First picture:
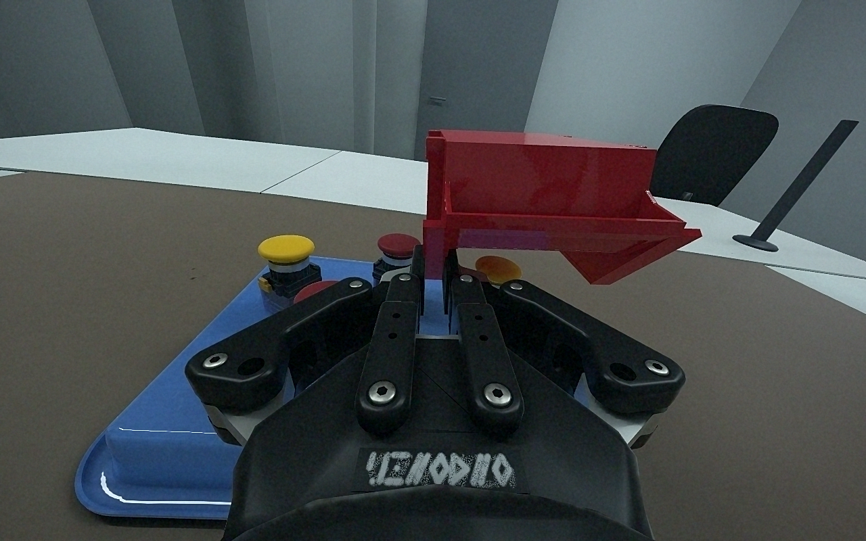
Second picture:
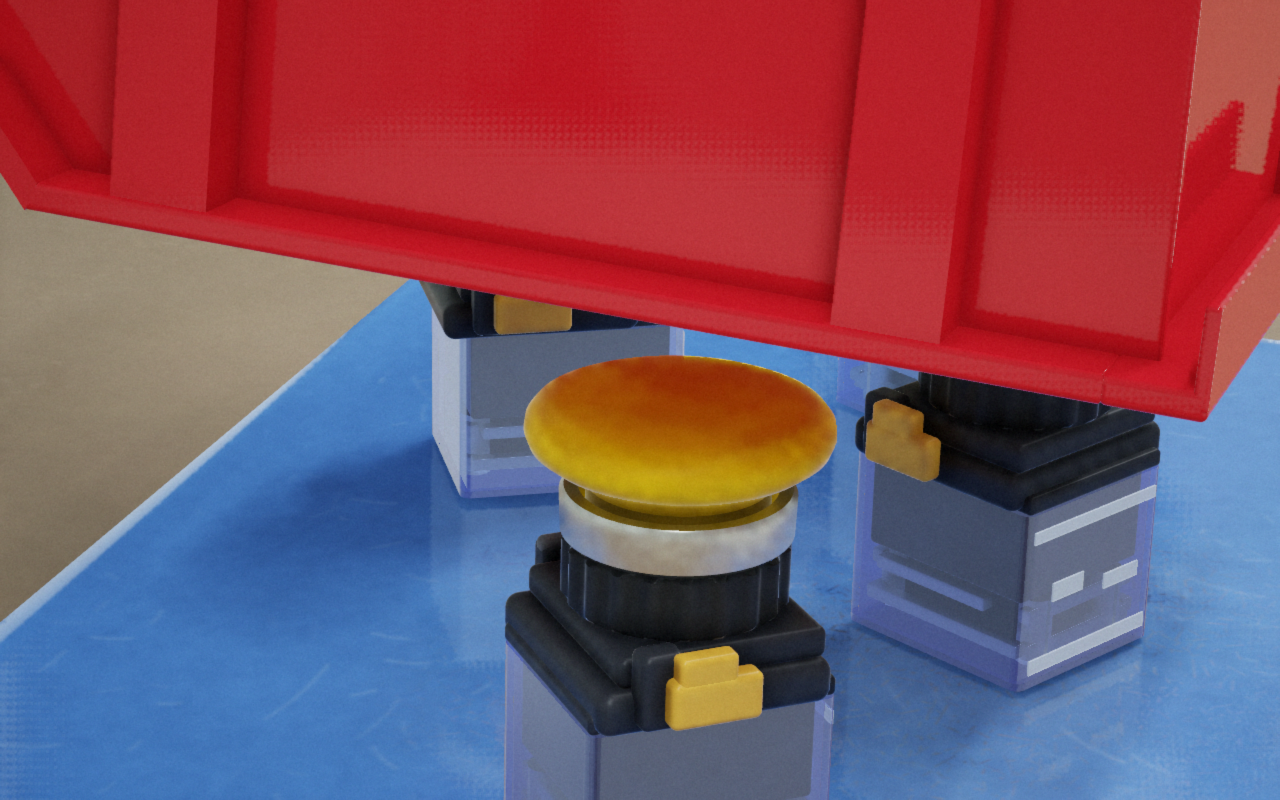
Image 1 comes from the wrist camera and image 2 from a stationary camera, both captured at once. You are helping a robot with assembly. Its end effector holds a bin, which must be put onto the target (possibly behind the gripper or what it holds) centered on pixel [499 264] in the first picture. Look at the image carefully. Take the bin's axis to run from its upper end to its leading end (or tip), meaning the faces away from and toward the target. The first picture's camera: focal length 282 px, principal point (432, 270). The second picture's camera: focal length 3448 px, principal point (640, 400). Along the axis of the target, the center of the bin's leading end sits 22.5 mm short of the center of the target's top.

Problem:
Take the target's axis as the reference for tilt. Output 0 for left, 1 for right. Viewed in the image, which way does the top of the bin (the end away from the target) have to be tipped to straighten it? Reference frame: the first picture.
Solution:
1

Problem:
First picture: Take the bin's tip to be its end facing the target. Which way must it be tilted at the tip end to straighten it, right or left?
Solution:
left

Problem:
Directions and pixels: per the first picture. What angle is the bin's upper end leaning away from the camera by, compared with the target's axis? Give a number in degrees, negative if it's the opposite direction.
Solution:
0

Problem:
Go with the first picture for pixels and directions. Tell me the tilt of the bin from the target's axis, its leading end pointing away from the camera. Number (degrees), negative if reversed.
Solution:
0
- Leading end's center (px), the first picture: (494, 237)
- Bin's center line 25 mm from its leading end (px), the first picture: (498, 207)
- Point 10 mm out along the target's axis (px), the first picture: (502, 254)
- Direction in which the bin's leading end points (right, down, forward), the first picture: [-0.04, 0.88, 0.48]
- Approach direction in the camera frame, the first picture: [-0.13, 0.85, 0.51]
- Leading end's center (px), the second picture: (728, 210)
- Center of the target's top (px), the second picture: (680, 398)
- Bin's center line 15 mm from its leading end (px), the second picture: (740, 95)
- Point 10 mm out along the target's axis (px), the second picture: (682, 324)
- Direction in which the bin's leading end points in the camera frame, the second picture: [-0.09, 0.95, 0.30]
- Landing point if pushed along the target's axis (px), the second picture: (722, 376)
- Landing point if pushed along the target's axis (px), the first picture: (488, 262)

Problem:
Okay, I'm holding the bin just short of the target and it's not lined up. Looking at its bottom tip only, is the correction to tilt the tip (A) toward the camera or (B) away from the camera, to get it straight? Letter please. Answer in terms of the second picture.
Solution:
B
